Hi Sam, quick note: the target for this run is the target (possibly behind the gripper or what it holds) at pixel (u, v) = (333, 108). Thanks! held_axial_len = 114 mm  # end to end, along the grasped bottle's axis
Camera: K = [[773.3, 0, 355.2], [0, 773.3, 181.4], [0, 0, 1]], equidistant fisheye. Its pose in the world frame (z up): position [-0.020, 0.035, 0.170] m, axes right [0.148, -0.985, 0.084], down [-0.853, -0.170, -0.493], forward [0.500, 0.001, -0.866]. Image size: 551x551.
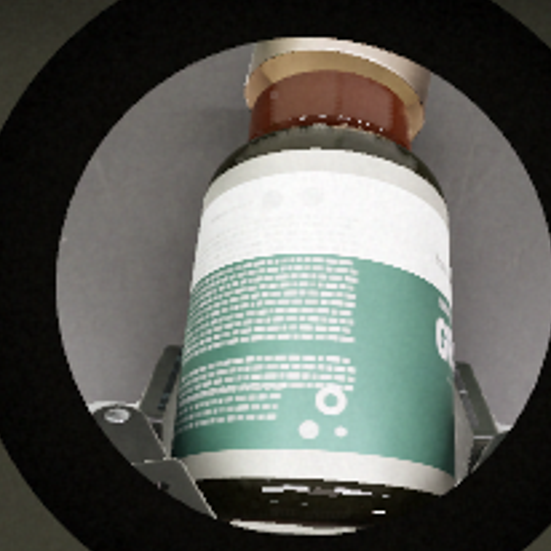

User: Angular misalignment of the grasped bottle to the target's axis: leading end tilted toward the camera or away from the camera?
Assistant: Away
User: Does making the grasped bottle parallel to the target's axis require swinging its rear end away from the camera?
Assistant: Yes
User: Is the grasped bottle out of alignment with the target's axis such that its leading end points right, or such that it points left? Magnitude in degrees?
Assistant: Left, 6.5 deg
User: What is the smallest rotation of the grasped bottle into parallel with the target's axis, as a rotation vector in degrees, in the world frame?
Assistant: [0, -4, -7]
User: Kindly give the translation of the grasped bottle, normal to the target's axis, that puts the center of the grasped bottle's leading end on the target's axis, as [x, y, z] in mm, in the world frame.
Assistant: [0.0, 0.0, -0.2]
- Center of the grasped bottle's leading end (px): (330,123)
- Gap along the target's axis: 5.8 mm
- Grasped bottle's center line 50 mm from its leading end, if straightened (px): (297,285)
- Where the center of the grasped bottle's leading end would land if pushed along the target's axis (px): (333,107)
